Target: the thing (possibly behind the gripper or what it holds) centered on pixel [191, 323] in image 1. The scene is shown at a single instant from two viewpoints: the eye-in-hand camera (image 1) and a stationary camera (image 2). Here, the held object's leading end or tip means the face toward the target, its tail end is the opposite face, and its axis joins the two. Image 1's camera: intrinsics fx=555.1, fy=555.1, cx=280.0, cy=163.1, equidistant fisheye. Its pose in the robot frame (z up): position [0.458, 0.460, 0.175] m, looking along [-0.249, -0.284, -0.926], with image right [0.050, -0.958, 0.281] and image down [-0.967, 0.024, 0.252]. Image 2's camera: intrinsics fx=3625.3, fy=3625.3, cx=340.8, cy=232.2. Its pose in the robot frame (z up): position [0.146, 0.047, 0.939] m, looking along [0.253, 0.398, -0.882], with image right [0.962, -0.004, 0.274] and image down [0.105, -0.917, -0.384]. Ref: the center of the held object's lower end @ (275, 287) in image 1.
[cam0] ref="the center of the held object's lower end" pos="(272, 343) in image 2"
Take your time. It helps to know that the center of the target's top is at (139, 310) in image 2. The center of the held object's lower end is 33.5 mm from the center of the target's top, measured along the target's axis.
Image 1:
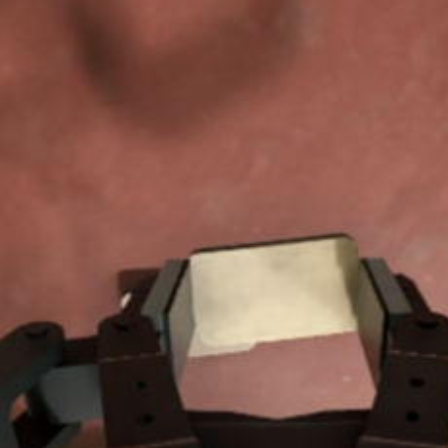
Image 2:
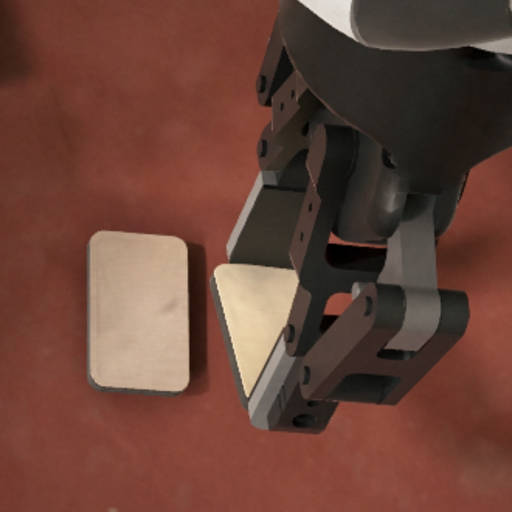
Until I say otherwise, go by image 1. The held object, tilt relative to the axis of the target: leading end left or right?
right
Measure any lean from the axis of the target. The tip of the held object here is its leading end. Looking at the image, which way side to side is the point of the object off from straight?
Right
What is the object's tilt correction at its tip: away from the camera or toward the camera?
The tip needs 10° toward the camera.
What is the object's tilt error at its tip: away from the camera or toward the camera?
The tip is off by 10° away from the camera.
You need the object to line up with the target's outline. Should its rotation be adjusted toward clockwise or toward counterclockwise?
It should be adjusted toward clockwise.
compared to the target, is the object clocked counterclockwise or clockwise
counterclockwise
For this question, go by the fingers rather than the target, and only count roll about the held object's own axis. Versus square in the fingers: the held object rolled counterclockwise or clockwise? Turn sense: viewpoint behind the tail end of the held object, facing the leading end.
counterclockwise
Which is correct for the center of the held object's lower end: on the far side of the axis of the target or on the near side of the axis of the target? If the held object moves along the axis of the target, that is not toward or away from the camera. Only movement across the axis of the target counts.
near side
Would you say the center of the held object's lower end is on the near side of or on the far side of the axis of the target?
near side
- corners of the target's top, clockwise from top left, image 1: (119, 293), (257, 281), (256, 349), (127, 363)
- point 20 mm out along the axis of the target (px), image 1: (200, 355)
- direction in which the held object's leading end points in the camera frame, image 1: [-0.01, -0.17, 0.99]
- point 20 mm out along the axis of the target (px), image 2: (156, 284)
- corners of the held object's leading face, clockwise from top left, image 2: (206, 273), (300, 275), (339, 415), (243, 414)
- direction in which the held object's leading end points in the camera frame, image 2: [-0.34, 0.61, 0.72]
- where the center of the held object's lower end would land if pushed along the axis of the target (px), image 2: (241, 385)
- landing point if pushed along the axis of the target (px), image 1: (248, 243)
